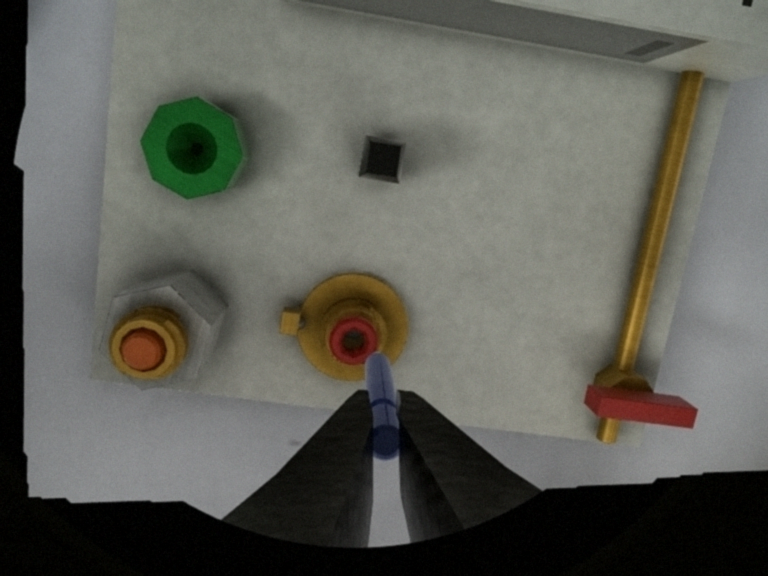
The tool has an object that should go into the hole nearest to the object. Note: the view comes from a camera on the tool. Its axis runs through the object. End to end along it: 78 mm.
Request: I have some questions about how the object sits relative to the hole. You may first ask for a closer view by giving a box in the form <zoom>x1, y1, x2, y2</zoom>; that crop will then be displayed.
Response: <zoom>320, 270, 450, 400</zoom>
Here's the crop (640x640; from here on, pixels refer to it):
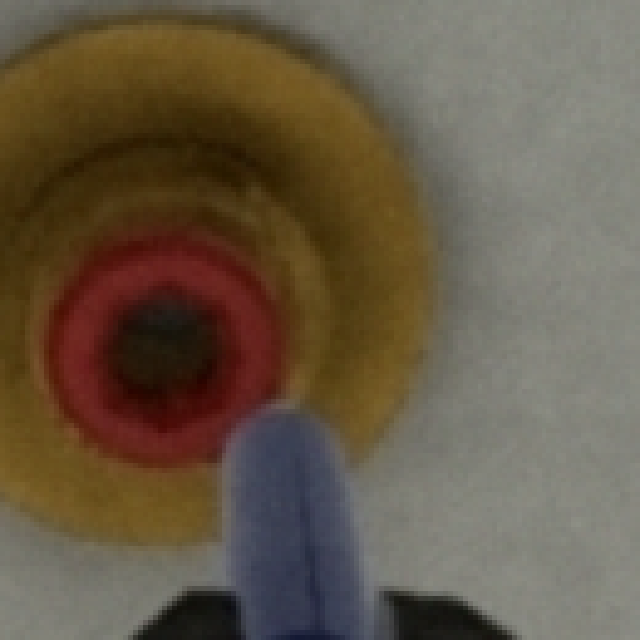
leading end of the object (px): (279, 427)
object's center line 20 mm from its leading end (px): (287, 504)
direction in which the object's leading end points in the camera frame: [-0.04, -0.12, 0.99]
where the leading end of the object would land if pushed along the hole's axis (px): (262, 321)

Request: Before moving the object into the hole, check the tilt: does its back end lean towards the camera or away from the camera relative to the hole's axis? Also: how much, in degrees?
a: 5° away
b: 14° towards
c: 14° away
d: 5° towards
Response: d

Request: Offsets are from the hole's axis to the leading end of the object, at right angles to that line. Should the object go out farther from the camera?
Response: Yes

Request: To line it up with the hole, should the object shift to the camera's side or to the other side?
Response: the other side
